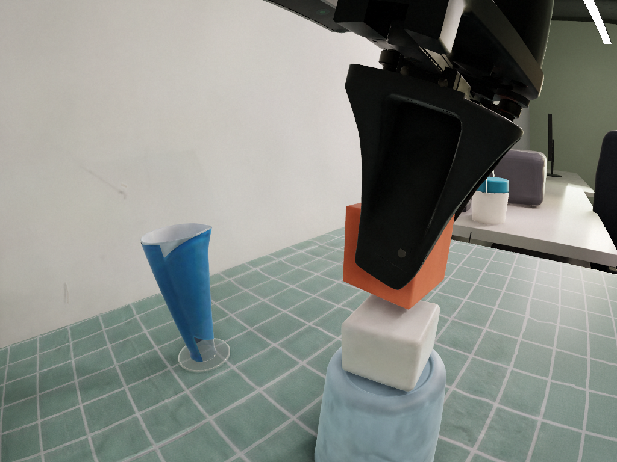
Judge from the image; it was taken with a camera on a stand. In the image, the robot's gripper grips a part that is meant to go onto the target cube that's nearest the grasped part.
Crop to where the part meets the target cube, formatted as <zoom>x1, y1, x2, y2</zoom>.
<zoom>290, 210, 460, 380</zoom>
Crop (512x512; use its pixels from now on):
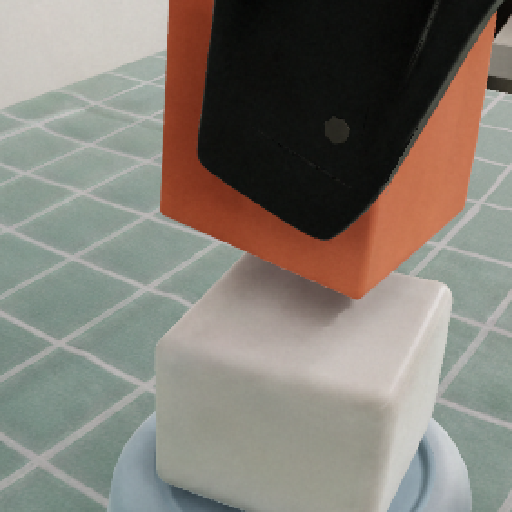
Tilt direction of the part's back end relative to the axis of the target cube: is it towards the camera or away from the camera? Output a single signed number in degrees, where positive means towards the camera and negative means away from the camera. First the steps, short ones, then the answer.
Leading end at (317, 214)
10 mm back along its center line: (325, 154)
If it were straight, that would be at (320, 154)
The difference has a component of 0.3 px towards the camera
At about 2.64 px/mm, that's 0.3 / 2.64 = 0.1 mm
Its back end leans asin(0.1 / 10) = 1° that way, so its leading end points away from the camera
=> 1
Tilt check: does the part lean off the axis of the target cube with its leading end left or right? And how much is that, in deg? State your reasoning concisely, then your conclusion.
Leading end at (317, 214)
10 mm back along its center line: (325, 154)
If it were straight, that would be at (320, 154)
The difference has a component of 4.5 px right
At about 6.68 px/mm, that's 4.5 / 6.68 = 0.7 mm
Its back end leans asin(0.7 / 10) = 4° that way, so its leading end points left
=> 4° left
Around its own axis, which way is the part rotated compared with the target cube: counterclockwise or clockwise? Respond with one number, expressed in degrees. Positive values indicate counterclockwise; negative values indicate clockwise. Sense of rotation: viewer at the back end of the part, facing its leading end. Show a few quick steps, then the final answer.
Across its leading end, its midline runs from (227, 178) to (418, 252)
Matched to the target cube, that would run from (215, 186) to (426, 242)
So it's rolled about 12° clockwise
=> -12
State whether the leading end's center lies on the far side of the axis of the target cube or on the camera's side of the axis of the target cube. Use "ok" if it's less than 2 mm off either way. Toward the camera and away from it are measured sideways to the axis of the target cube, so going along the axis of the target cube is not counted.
Far side
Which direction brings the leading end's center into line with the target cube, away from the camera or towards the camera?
Towards
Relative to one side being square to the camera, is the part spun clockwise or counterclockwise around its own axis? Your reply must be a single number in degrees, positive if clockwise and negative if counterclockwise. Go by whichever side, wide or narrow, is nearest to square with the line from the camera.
29
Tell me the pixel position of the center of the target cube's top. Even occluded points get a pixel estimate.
(313, 310)
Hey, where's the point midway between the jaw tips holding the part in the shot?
(314, 136)
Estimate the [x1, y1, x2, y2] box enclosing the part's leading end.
[156, 148, 465, 304]
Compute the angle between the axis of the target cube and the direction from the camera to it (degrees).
57
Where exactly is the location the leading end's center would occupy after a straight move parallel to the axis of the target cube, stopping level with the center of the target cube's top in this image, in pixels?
(315, 252)
